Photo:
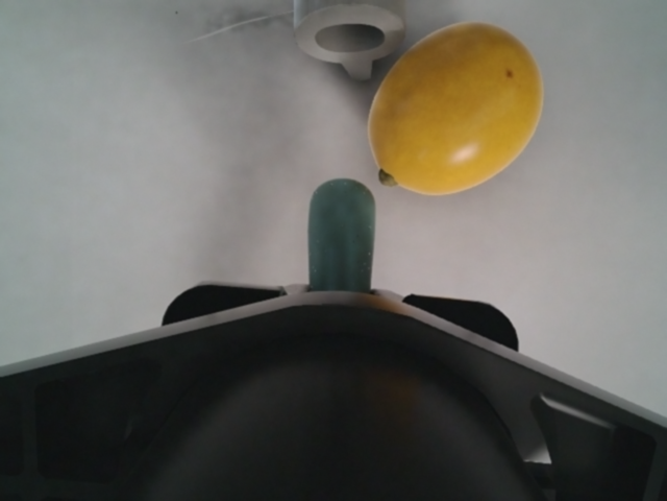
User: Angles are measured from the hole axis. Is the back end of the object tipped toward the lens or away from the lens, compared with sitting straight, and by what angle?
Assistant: Toward the lens, 3.5°
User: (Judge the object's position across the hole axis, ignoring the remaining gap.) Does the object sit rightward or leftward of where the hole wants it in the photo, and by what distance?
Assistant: Leftward, 2.0 mm
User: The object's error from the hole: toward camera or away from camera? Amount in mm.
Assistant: Toward camera, 2.4 mm.
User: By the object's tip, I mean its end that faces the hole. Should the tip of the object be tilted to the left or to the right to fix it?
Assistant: The tip should be tilted to the left.
